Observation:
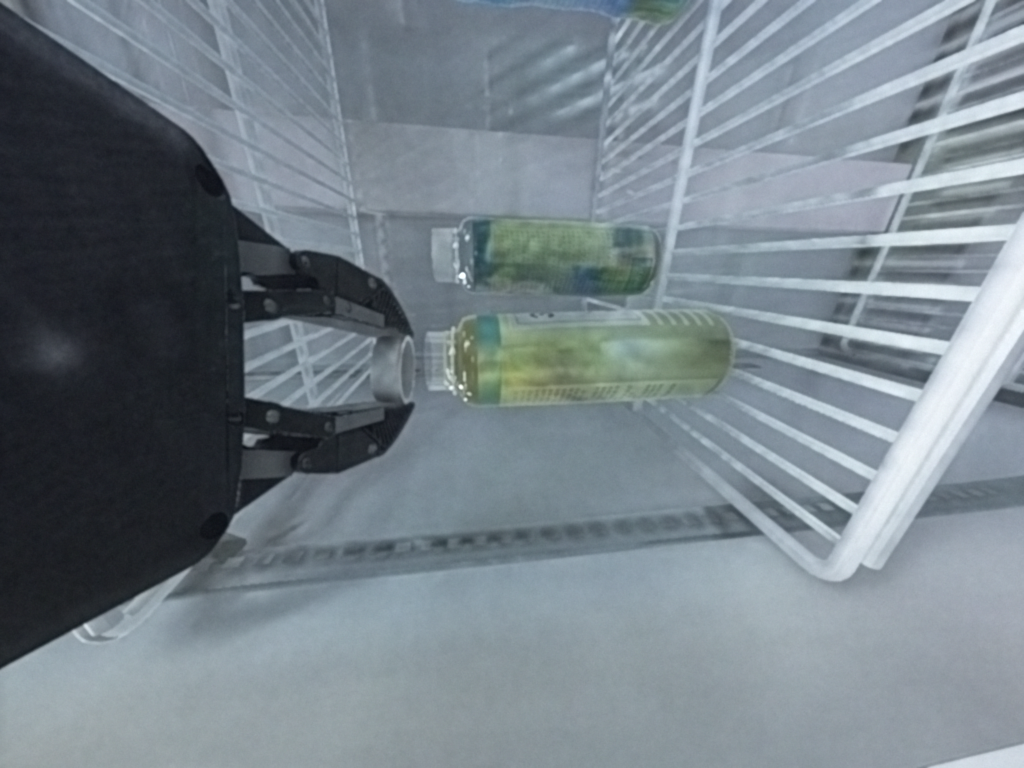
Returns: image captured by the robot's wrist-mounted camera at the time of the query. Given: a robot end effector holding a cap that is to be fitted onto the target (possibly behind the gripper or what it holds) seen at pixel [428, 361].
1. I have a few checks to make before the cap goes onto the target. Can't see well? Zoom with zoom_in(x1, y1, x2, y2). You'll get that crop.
zoom_in(340, 300, 480, 440)
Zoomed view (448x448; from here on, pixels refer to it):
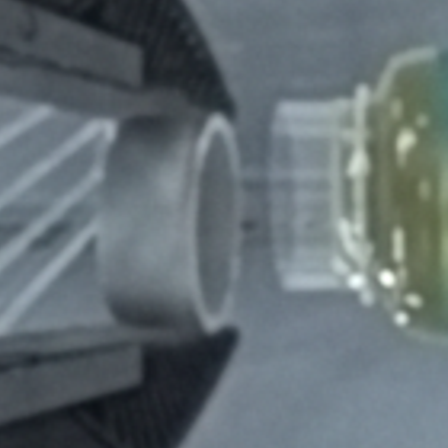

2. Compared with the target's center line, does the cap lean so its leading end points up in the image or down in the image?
Down

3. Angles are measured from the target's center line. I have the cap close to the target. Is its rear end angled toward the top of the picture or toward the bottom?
Top

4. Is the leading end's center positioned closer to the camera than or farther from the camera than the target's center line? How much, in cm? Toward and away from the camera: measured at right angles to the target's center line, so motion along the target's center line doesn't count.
Hard to tell from this view: somewhere between 0.40 cm closer and 1.30 cm farther. I'd look again from closer, or from another side.

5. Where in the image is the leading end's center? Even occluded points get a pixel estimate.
[218, 224]

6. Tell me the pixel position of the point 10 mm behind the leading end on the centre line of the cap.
[162, 222]

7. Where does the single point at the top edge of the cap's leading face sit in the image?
[220, 114]

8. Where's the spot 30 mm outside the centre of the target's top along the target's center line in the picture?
[111, 200]

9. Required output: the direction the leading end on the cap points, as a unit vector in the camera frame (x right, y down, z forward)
[0.99, 0.03, 0.13]

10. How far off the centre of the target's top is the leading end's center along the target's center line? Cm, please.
1.22 cm

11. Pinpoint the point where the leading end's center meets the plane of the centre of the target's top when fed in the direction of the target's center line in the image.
[286, 222]

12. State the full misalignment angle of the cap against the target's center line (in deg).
3
